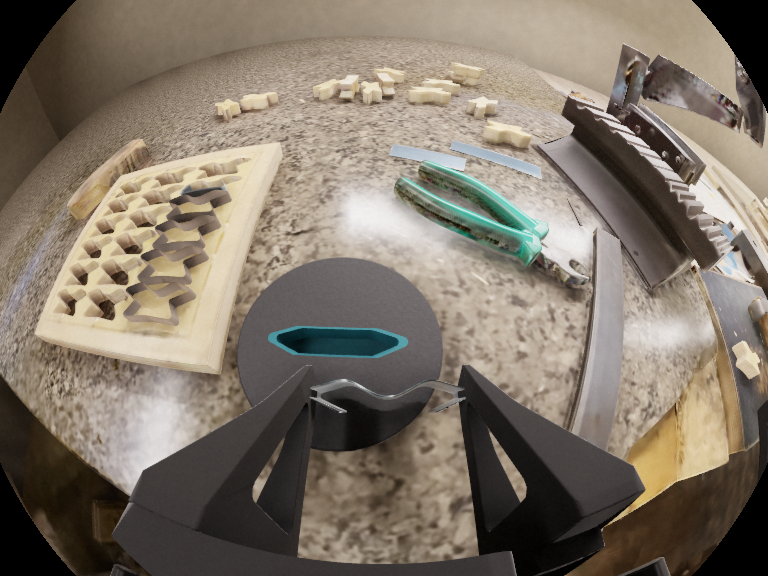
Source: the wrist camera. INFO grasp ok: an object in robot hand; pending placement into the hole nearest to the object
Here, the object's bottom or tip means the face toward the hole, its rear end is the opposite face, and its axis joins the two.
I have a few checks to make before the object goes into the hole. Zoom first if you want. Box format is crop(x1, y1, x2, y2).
crop(160, 136, 600, 576)
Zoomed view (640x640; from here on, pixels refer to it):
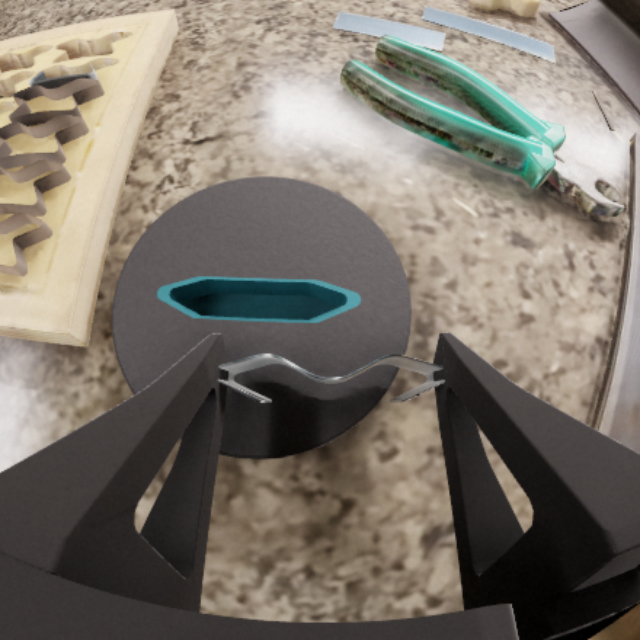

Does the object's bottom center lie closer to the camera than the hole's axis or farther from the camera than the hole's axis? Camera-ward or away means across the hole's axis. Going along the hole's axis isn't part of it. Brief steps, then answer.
Bottom at x=330, y=382, hole at x=255, y=299
Gap along the axis ≈ 4.1 mm
Pushed straight in, it lands at x=329, y=385
Its miss has a component of 97.4 px closer to the camera
Scale that way ≈ 2.94 px/mm
Offset = 97.4 / 2.94 = 33.1 mm
Answer: closer

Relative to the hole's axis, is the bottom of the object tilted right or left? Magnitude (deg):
3° right

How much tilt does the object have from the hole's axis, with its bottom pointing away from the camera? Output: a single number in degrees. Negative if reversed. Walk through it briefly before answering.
Bottom at x=330, y=382
20 mm back along its center line: x=331, y=380
If it were straight, that would be at x=333, y=369
The difference has a component of 10.2 px closer to the camera
At about 3.73 px/mm, that's 10.2 / 3.73 = 2.7 mm
Its rear end leans asin(2.7 / 20) = 8° that way, so its bottom points farther from the camera
Answer: 8

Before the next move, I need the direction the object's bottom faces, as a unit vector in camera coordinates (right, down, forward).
[0.00, 0.41, 0.91]

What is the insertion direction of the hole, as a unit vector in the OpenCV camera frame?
[-0.03, 0.54, 0.84]

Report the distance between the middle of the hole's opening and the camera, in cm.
14.4 cm
